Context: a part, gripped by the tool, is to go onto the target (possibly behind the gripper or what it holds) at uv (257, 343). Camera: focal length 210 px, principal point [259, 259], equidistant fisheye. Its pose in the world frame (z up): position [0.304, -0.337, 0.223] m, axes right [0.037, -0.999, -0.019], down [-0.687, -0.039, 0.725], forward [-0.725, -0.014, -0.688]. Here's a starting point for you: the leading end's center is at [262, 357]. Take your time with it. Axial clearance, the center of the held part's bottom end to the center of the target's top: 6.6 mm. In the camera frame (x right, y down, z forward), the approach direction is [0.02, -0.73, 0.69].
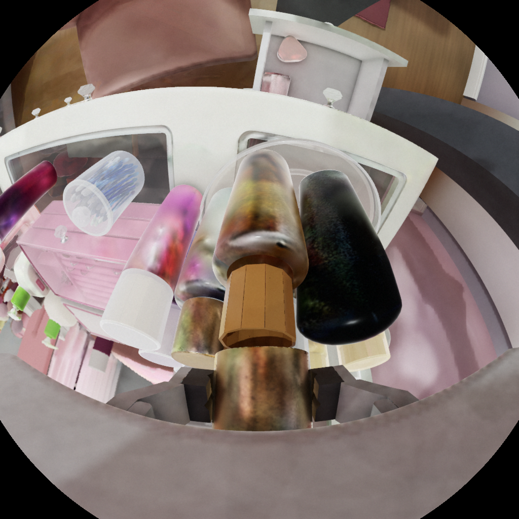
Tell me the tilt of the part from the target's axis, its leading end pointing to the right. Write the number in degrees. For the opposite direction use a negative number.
-1

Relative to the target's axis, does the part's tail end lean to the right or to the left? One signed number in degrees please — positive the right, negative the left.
1

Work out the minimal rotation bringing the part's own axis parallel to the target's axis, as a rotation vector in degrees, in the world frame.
[-1, 5, 0]

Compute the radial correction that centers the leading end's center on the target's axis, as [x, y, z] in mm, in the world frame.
[0.1, 2.0, 0.0]

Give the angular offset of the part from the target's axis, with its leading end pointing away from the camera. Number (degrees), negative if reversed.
-5

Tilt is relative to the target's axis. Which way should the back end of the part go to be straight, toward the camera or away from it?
Toward the camera, by 5°.

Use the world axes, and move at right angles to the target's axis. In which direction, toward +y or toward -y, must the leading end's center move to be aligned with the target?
+y

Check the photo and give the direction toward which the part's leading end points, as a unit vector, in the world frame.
[0.08, 0.02, -1.00]

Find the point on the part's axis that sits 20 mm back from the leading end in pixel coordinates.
[262, 403]

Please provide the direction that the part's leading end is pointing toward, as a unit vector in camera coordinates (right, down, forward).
[0.00, -0.78, 0.62]

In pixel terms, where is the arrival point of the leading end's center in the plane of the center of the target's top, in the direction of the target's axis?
[262, 343]
